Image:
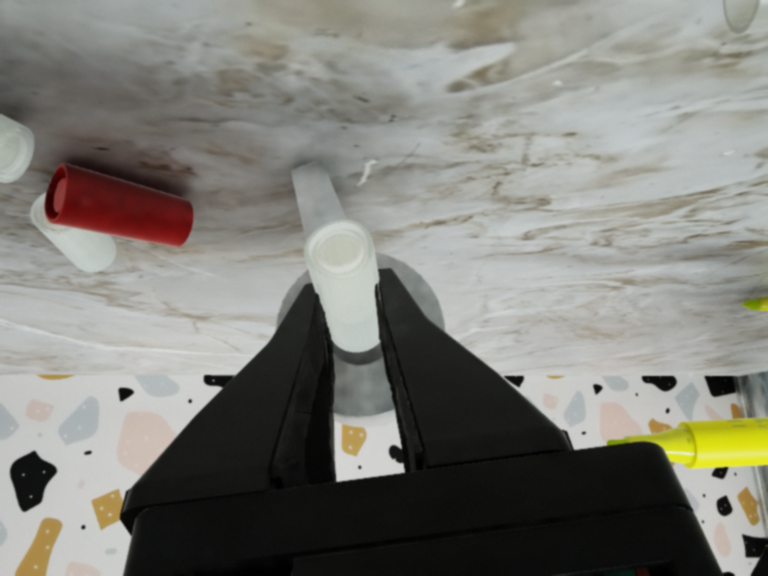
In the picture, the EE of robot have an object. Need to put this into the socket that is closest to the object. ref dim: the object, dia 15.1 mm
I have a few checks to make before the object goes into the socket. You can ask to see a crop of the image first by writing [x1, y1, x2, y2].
[280, 190, 450, 360]
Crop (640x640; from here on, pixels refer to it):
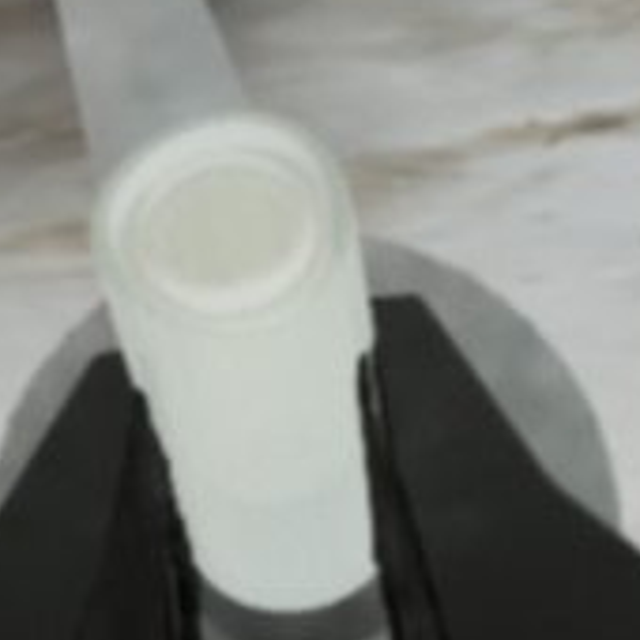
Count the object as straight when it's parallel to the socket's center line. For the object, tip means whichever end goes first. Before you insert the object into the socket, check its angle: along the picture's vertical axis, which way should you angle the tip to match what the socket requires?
Up
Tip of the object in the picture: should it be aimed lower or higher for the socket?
higher
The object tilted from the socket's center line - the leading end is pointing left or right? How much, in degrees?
right, 3°
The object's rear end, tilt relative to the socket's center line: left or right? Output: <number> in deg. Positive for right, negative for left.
-3
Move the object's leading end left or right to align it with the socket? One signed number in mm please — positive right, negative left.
0
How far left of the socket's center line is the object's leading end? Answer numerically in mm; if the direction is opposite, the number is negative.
0
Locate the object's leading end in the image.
(292, 510)
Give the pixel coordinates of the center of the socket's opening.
(301, 532)
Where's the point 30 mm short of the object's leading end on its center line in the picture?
(236, 277)
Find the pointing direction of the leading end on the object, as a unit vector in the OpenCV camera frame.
[0.07, 0.50, 0.86]
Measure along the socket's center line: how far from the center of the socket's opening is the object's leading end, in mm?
Hard to tell from nearly end-on: about 0 to 11 mm. A look from the side would settle it.
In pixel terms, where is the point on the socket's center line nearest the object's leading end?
(295, 509)
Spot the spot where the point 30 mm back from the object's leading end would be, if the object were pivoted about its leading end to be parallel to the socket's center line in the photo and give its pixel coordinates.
(265, 395)
